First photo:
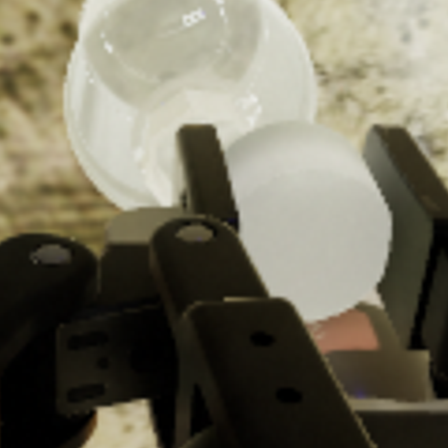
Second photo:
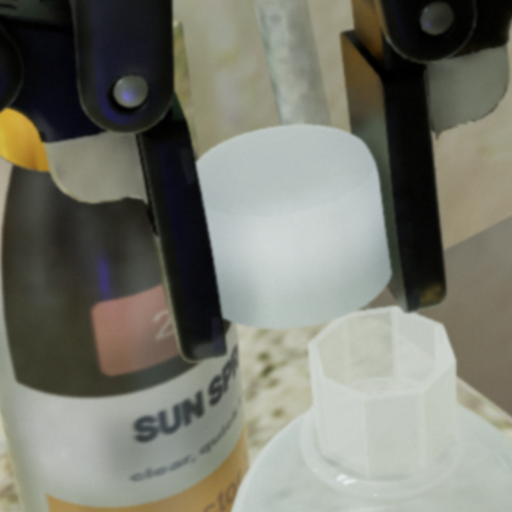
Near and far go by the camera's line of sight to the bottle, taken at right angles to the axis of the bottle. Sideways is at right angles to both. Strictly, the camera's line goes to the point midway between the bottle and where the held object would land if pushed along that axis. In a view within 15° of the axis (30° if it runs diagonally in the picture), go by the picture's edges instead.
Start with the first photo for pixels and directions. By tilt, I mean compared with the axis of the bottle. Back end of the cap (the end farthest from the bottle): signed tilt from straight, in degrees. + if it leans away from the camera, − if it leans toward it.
7°

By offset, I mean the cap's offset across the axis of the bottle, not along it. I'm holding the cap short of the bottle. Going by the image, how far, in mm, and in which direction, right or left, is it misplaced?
12.1 mm, right

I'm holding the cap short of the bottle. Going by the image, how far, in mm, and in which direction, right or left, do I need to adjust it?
12.1 mm, left
